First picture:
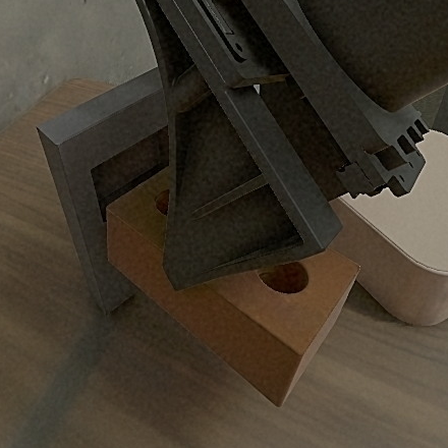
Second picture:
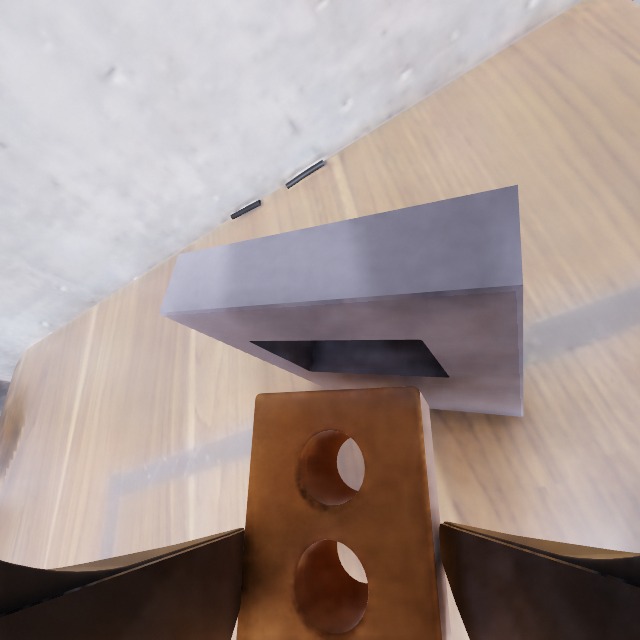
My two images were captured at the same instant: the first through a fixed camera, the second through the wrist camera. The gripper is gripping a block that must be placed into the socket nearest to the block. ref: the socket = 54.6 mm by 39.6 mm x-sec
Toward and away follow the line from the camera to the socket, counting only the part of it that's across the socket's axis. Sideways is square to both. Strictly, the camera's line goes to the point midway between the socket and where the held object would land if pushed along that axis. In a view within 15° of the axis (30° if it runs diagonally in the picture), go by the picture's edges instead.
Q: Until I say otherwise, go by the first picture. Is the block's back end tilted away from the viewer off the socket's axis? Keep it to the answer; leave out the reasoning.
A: Yes
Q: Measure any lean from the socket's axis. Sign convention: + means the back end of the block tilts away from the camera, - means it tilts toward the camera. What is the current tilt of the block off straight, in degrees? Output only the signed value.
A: +6
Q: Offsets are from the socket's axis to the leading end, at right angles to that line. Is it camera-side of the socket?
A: No.
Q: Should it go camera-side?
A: Yes.
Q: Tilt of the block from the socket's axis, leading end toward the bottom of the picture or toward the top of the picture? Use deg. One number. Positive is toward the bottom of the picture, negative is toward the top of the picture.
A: 5
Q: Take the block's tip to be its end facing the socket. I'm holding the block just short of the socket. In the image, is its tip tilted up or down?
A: Down
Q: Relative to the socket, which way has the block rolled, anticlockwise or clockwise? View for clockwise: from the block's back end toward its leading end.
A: Clockwise
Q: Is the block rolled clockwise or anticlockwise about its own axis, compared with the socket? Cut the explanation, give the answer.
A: Clockwise
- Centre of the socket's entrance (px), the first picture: [138, 172]
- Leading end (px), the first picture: [142, 208]
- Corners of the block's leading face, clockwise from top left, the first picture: [104, 206], [176, 159], [172, 210], [106, 260]
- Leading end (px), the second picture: [347, 397]
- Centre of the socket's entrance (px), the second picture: [351, 359]
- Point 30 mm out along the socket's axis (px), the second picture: [338, 458]
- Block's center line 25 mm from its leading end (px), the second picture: [348, 473]
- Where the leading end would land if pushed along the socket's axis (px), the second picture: [350, 370]
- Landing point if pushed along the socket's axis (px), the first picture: [131, 198]
